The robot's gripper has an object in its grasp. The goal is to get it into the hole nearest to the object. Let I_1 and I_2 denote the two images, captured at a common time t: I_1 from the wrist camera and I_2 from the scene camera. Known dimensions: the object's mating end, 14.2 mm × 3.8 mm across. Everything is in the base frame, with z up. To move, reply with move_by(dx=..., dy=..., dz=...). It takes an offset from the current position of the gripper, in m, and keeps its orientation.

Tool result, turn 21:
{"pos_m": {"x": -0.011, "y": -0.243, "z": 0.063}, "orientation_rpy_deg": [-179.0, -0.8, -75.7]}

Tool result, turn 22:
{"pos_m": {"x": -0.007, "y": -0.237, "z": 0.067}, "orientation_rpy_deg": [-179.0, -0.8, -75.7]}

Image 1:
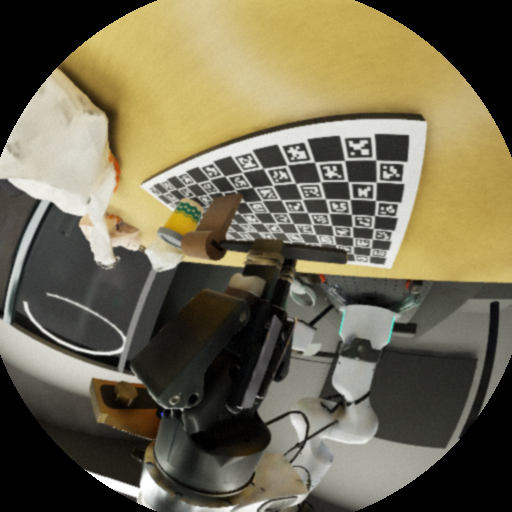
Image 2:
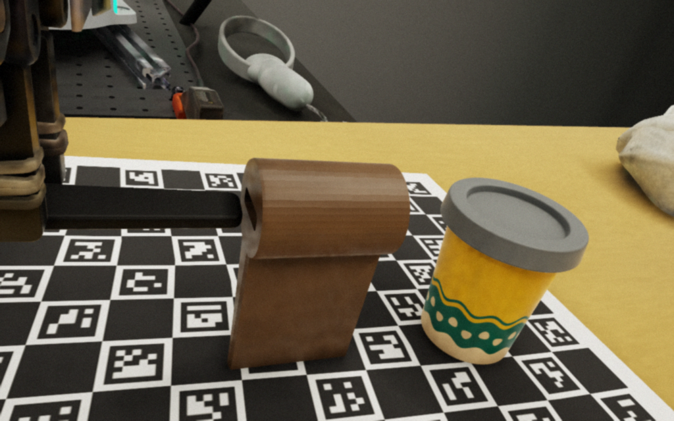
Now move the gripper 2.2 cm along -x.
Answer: move_by(dx=-0.022, dy=0.000, dz=0.000)
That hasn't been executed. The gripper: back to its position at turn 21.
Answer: move_by(dx=-0.004, dy=-0.006, dz=-0.004)
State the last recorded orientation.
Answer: [-179.0, -0.8, -75.7]
